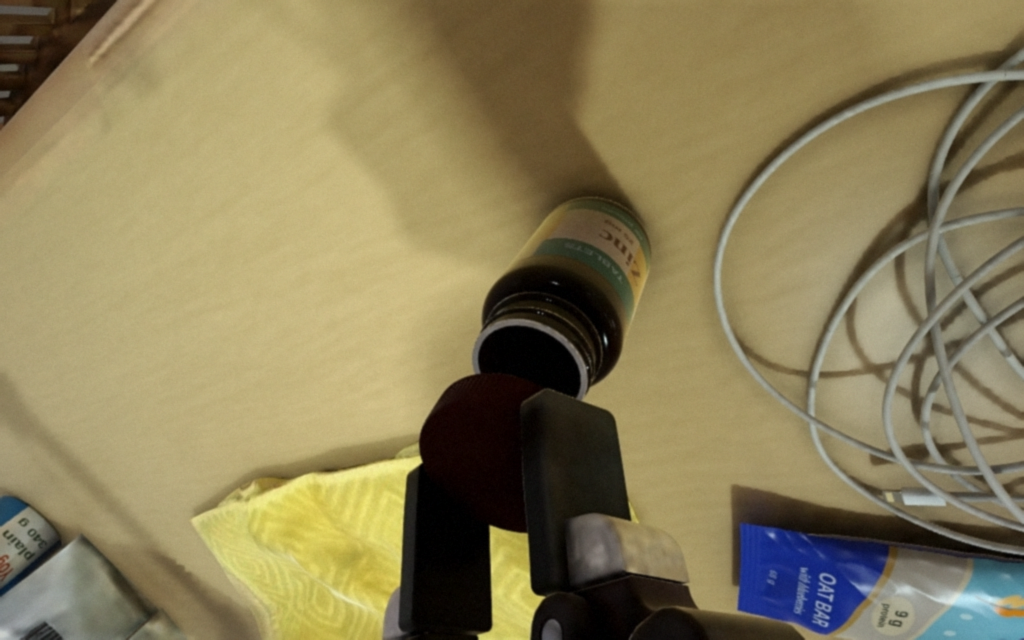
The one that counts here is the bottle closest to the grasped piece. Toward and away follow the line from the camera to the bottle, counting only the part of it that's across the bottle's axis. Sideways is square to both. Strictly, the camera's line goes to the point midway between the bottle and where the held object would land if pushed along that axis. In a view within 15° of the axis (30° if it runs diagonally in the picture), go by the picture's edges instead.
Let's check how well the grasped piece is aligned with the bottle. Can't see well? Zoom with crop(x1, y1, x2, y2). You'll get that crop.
crop(370, 220, 740, 590)
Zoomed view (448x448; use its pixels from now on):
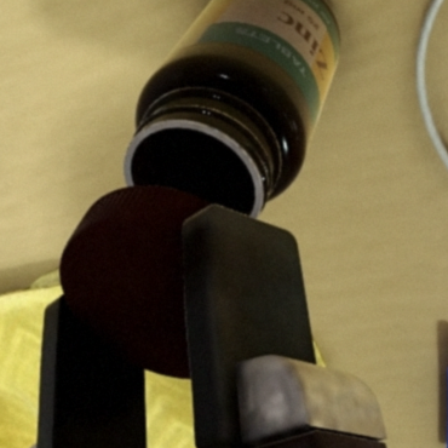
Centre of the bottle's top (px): (190, 184)
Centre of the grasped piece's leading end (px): (172, 268)
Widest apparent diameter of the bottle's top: 148 px
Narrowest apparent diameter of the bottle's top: 111 px
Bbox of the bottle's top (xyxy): [122, 121, 262, 242]
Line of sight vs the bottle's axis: 41°
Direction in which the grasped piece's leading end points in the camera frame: [0.35, -0.52, 0.78]
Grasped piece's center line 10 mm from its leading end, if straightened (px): (154, 303)
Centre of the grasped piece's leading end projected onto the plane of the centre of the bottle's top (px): (215, 182)

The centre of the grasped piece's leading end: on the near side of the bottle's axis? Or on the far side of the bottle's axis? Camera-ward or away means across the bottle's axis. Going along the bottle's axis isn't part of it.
Near side

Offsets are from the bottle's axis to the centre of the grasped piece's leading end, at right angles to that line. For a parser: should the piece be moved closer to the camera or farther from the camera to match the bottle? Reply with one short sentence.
It should be moved farther from the camera.
